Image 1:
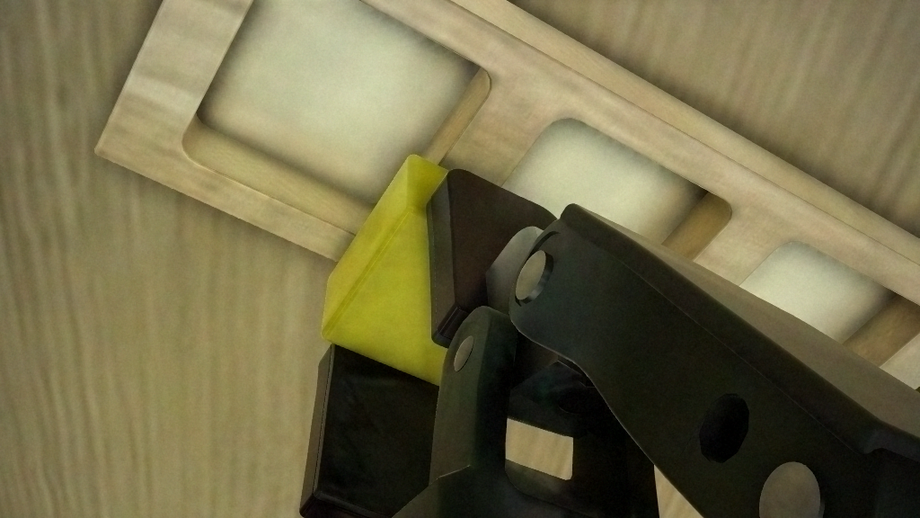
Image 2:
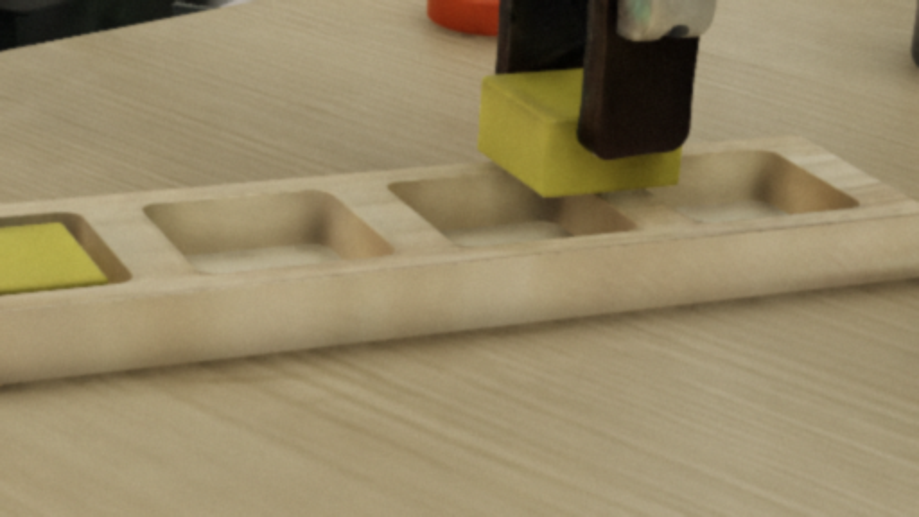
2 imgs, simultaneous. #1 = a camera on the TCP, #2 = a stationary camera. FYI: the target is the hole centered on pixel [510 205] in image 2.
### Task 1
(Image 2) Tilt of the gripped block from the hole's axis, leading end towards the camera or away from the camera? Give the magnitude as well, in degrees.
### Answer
0°
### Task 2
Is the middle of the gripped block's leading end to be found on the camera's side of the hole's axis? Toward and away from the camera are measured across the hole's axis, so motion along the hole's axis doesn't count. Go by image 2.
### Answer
No
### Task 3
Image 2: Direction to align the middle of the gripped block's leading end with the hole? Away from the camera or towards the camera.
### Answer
Towards
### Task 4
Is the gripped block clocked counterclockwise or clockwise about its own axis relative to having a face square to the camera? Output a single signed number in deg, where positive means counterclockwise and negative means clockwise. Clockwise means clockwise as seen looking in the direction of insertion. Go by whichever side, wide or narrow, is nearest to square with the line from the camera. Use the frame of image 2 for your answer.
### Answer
28
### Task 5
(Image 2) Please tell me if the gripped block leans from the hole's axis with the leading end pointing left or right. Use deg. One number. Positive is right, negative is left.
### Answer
0
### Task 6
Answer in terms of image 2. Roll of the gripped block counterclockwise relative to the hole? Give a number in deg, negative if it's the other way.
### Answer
1
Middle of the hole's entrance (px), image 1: x=586, y=241
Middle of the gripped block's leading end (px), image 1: x=443, y=252
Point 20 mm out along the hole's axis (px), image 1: x=601, y=314
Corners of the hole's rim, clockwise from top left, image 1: x=561, y=109, x=741, y=209, x=607, y=350, x=436, y=272
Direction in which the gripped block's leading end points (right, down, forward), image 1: [-0.02, -0.61, 0.79]
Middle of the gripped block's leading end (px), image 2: x=576, y=169
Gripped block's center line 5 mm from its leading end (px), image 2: x=578, y=145
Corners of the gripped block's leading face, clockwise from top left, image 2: x=475, y=151, x=607, y=140, x=680, y=186, x=543, y=199
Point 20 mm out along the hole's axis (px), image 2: x=516, y=107
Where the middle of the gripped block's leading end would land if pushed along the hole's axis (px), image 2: x=576, y=174
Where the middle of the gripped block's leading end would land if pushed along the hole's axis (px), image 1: x=443, y=248
